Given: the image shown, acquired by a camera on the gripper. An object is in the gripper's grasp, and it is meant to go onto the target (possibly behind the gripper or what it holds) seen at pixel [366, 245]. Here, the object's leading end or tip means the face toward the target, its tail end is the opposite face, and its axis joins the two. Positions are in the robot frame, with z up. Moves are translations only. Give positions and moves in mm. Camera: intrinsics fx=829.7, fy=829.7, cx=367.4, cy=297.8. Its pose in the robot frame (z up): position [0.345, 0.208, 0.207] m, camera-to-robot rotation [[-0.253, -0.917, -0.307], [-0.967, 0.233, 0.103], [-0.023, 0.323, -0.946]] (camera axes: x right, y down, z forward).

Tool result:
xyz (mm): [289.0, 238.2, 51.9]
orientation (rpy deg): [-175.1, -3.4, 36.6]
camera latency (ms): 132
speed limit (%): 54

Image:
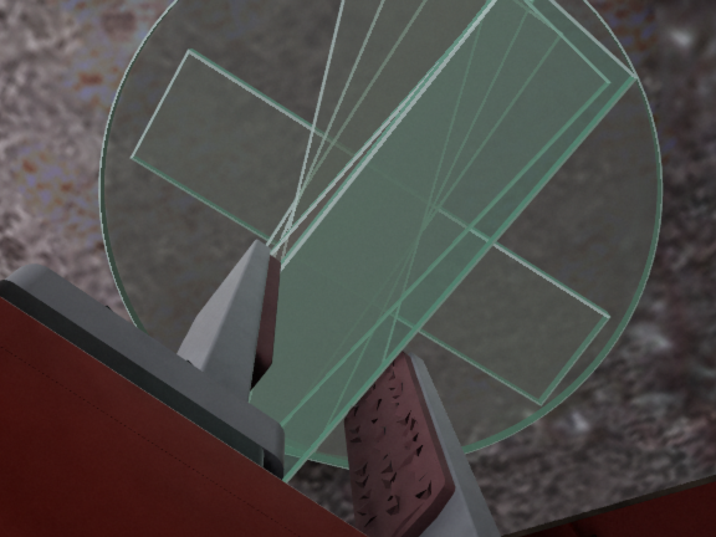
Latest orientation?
[-175.1, -3.4, 36.6]

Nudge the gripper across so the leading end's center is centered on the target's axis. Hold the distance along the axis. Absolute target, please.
[289.3, 238.4, 51.9]

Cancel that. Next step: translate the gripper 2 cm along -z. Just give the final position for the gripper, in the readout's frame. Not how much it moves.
[289.0, 238.2, 31.9]
